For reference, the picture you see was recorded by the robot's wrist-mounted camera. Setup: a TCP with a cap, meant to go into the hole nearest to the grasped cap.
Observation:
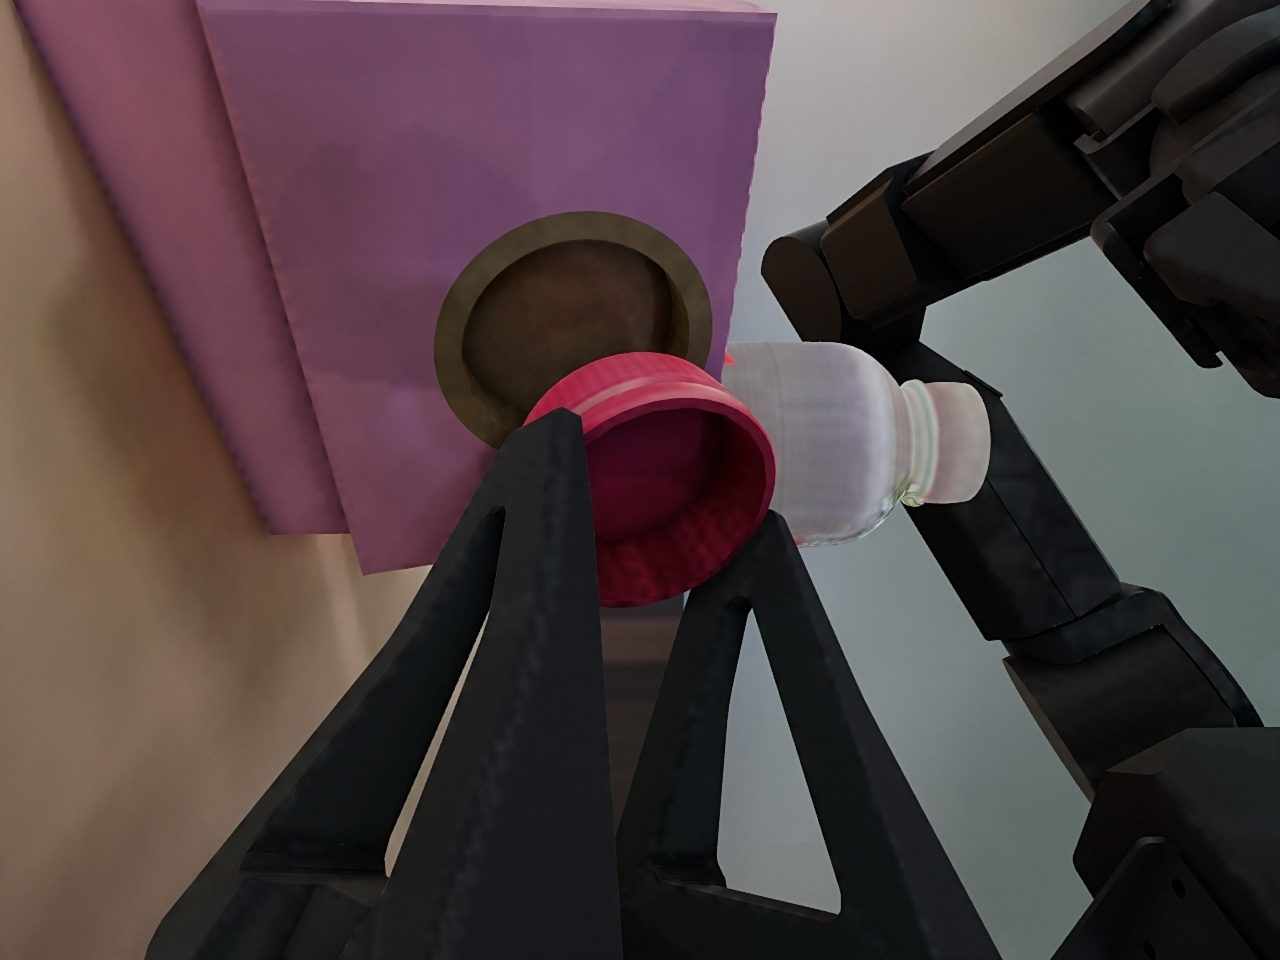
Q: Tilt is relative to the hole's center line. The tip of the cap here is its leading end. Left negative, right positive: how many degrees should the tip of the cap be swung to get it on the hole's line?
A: 4°
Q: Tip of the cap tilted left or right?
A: Left
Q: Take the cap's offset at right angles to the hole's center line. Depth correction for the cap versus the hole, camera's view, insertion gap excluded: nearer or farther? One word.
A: nearer
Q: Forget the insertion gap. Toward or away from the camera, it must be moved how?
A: Toward the camera
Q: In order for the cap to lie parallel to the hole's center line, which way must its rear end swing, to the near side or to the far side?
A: Far side
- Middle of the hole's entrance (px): [579, 352]
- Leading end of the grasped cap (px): [622, 451]
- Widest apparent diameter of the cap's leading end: 226 px
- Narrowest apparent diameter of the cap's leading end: 176 px
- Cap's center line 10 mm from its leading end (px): [641, 484]
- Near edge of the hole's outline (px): [536, 249]
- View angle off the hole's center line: 32 degrees
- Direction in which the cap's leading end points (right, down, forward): [-0.33, -0.58, 0.75]
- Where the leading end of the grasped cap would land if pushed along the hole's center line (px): [598, 395]
